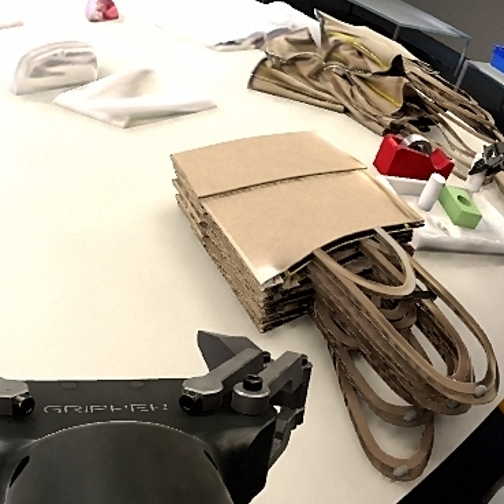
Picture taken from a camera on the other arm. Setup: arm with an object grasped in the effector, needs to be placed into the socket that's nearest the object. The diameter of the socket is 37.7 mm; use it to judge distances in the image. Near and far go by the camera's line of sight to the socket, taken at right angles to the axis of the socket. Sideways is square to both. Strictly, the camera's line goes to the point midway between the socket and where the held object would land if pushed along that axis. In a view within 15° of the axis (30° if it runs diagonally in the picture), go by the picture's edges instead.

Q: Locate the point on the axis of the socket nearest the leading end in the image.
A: (471, 188)

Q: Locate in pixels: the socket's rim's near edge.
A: (462, 203)

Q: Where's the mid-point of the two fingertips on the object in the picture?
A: (474, 176)

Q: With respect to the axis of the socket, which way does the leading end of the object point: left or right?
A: right

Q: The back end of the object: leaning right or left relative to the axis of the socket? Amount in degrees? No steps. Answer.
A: 8 degrees left

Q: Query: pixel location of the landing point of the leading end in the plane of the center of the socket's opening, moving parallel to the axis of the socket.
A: (464, 201)

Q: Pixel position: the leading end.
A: (471, 189)

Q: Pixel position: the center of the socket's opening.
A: (464, 200)

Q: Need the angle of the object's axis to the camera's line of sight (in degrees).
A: 75

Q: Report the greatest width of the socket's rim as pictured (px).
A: 17

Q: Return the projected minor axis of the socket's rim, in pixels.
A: 6
